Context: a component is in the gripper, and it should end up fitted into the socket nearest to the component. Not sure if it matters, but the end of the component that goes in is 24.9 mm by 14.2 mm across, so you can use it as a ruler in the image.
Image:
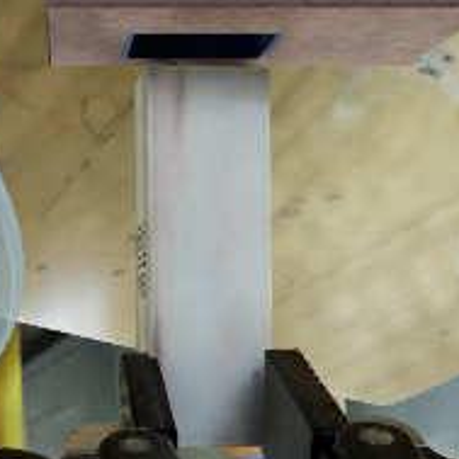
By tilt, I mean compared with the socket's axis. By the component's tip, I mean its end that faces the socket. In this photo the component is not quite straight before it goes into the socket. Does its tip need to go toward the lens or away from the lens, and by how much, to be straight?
Toward the lens, 5°
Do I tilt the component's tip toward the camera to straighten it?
Yes.
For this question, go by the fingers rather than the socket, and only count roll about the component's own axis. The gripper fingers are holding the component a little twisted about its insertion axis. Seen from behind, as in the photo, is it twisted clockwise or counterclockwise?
Clockwise
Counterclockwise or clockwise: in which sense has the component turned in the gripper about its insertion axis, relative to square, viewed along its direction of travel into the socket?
Clockwise
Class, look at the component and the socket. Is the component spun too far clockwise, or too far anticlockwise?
clockwise
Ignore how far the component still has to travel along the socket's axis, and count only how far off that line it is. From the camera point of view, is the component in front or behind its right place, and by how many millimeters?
Behind, 8 mm
